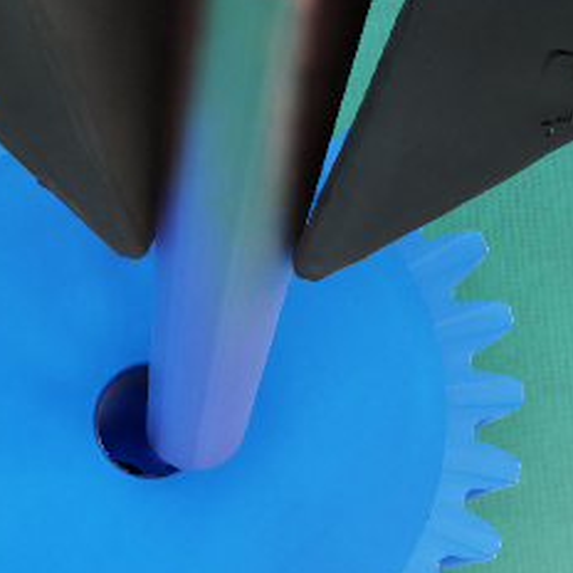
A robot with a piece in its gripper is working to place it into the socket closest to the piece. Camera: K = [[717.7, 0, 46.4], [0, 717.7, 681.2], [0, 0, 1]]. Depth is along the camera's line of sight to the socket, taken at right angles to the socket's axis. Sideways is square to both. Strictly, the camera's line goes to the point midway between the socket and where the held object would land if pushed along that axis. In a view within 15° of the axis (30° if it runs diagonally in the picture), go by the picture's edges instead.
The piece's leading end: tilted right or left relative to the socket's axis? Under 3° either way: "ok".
right
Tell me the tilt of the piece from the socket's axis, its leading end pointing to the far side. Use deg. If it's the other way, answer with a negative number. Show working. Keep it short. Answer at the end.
Leading end at [195, 427]
30 mm back along its center line: [227, 235]
If it were straight, that would be at [270, 315]
The difference has a component of 55.6 px to the far side
At about 12.15 px/mm, that's 55.6 / 12.15 = 4.6 mm
Its top leans asin(4.6 / 30) = 9° that way, so its leading end points to the near side
=> -9
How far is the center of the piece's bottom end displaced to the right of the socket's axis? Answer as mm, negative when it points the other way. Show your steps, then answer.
Leading end at [195, 427], socket at [151, 420]
Gap along the axis ≈ 3.0 mm
Pushed straight in, it lands at [190, 434]
Its miss has a component of 41.3 px right
Scale that way ≈ 7.72 px/mm
Offset = 41.3 / 7.72 = 5.3 mm
=> 5.3
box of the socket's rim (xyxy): [97, 366, 205, 474]
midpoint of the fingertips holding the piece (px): [233, 194]
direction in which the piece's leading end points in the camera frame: [0.11, 0.20, 0.97]
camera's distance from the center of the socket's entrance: 10.0 cm
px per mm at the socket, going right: 7.7
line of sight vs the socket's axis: 19°
